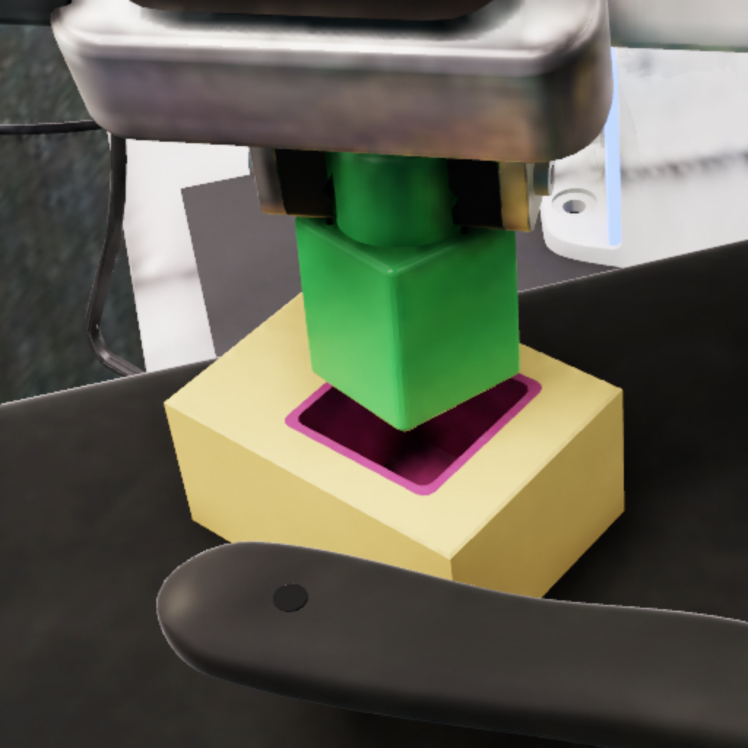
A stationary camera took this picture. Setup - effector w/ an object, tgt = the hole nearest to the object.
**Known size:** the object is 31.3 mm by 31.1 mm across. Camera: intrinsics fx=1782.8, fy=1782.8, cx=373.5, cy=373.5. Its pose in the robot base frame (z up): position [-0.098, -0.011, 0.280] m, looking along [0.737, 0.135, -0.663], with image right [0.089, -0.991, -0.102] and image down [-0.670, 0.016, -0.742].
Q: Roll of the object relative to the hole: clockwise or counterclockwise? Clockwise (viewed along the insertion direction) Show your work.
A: Across its bottom, its midline runs from (353, 403) to (473, 343)
Matched to the hole, that would run from (364, 409) to (463, 338)
So it's rolled about 11° clockwise
Answer: clockwise
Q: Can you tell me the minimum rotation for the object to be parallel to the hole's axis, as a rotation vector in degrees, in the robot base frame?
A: [-1, -8, 0]
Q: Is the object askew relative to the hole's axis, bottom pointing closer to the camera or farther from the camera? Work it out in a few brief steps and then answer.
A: Bottom at (415, 373)
30 mm back along its center line: (406, 243)
If it were straight, that would be at (401, 255)
The difference has a component of 13.6 px farther from the camera
At about 3.21 px/mm, that's 13.6 / 3.21 = 4.2 mm
Its upper end leans asin(4.2 / 30) = 8° that way, so its bottom points closer to the camera
Answer: closer
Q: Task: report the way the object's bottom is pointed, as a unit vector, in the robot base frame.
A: [-0.15, 0.02, -0.99]
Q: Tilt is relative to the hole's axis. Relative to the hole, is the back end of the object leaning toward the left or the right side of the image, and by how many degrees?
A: Toward the right side, 2 degrees
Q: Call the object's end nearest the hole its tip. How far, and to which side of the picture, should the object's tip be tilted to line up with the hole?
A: 2° to the right
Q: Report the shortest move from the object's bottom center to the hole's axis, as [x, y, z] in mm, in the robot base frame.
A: [-2.8, 0.7, 0.0]
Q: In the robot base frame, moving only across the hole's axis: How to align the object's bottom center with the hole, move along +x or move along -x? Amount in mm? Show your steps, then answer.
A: Move right ≈ -1.1 mm, along [0.15, -0.99, 0.00]
Move farther from the camera ≈ -2.7 mm, along [0.99, 0.15, 0.00]
x: -1.1 × 0.15 + -2.7 × 0.99 = -2.8 mm
Answer: -x, 2.8 mm
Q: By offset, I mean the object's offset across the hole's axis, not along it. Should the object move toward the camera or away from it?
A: toward
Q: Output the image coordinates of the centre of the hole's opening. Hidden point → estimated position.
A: (413, 403)
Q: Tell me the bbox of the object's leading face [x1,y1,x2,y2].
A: [307, 315, 524, 436]
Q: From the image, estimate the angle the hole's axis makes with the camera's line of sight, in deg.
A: 47°
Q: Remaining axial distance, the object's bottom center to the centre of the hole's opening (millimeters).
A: 5.8 mm
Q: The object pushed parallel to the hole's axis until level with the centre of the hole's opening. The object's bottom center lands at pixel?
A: (417, 394)
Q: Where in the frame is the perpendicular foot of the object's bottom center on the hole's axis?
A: (410, 382)
